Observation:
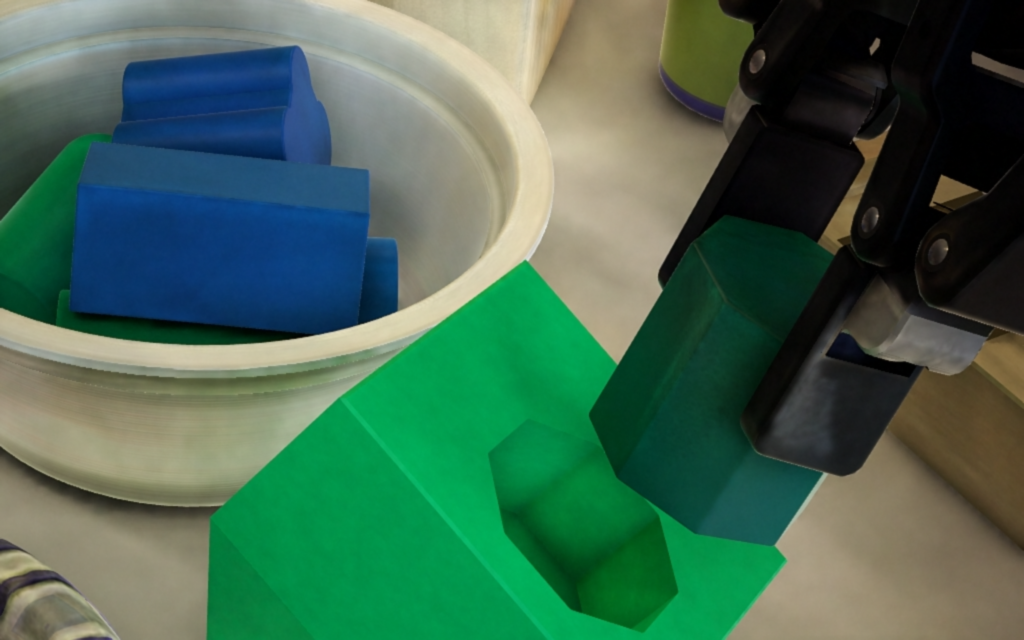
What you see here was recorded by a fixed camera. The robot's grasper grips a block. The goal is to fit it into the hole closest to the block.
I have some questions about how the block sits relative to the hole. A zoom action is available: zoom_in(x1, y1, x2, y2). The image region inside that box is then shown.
zoom_in(380, 40, 980, 640)
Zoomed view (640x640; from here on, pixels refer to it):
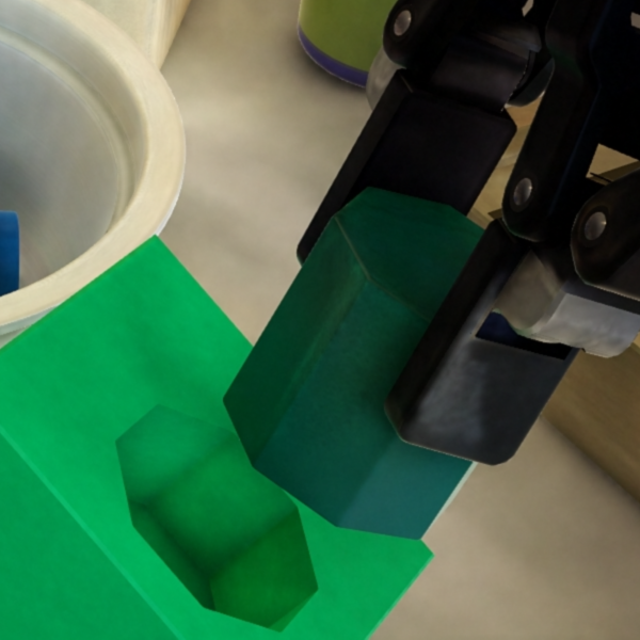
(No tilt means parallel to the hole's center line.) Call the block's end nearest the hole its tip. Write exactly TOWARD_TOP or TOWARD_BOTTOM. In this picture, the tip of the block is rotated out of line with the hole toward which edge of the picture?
TOWARD_BOTTOM
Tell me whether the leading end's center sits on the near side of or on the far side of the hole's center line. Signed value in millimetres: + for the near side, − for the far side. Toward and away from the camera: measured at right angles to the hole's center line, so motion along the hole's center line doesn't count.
-10.2
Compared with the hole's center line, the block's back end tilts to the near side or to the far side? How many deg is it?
0.9° to the near side
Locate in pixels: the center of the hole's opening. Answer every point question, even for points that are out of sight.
(218, 516)
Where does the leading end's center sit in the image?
(336, 452)
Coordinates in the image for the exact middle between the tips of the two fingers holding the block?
(386, 366)
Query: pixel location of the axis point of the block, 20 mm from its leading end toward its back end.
(395, 360)
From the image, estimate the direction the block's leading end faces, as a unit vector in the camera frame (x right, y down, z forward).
[-0.43, 0.76, 0.49]
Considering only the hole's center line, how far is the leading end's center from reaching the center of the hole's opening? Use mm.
18.9 mm
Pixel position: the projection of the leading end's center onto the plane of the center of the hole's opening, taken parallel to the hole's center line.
(260, 514)
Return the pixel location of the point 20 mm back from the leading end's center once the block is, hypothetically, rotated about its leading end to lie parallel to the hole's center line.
(421, 383)
